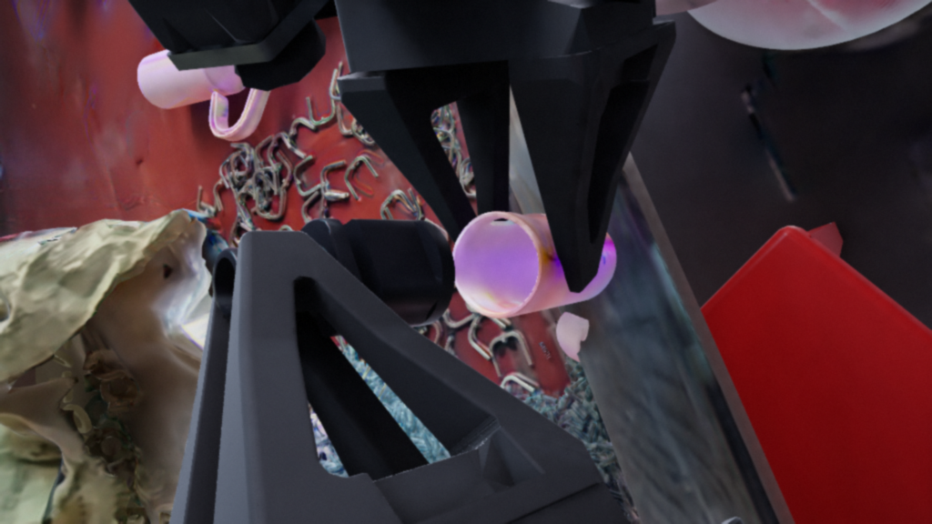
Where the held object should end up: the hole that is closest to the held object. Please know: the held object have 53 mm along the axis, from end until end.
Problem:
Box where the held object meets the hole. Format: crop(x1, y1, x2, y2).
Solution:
crop(200, 0, 660, 460)
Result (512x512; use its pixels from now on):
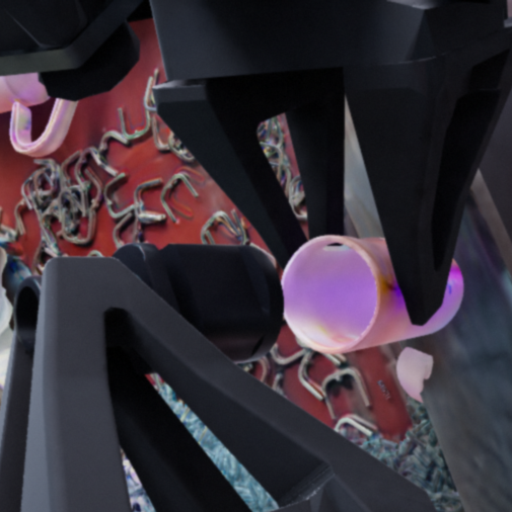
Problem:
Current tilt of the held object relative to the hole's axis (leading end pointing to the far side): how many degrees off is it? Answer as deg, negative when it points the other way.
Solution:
-13
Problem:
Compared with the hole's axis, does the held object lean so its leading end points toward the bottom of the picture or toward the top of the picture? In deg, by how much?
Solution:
1° down
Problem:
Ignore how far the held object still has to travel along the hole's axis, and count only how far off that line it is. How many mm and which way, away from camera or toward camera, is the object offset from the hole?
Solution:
5.7 mm away from the camera.
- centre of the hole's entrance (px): [328, 295]
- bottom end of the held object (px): [247, 303]
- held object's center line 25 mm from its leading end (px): [156, 307]
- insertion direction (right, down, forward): [0.54, -0.04, 0.84]
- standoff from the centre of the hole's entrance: 27.6 mm
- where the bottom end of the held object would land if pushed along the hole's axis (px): [309, 297]
